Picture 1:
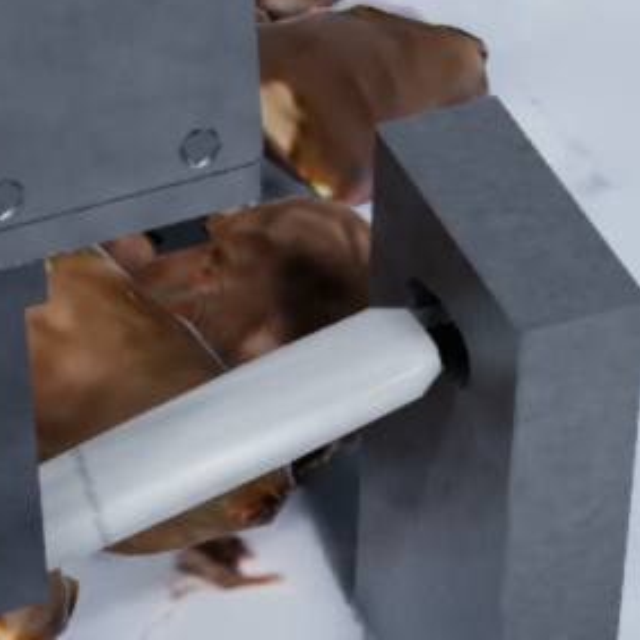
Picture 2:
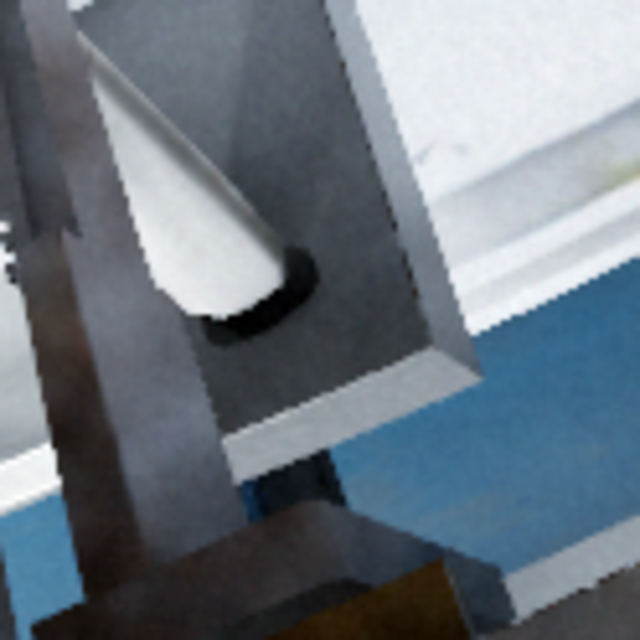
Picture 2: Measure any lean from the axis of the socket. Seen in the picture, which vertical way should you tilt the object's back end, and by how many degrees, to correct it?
Down, 11°
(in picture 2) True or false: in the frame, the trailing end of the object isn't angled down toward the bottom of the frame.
True
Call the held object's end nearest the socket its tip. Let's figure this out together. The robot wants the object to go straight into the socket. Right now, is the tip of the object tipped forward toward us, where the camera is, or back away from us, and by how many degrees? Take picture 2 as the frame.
Forward toward us, 11 degrees.
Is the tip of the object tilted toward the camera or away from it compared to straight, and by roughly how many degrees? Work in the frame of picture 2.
Toward the camera, 11°
